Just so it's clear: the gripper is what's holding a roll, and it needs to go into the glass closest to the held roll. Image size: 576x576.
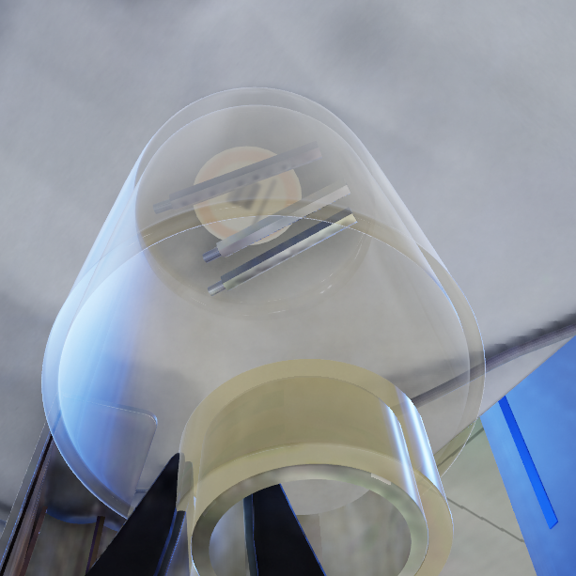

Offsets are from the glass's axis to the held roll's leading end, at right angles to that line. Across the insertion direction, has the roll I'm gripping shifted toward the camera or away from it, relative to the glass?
It has shifted away from the camera.
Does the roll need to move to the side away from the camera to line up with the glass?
No
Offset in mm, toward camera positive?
-3.1 mm
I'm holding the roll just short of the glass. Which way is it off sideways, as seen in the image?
Right.
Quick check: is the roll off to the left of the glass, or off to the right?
It's off to the right.
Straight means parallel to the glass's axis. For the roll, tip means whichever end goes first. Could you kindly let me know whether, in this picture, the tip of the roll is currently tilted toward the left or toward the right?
The tip is tilted toward the right.
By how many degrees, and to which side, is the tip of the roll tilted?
2° to the right
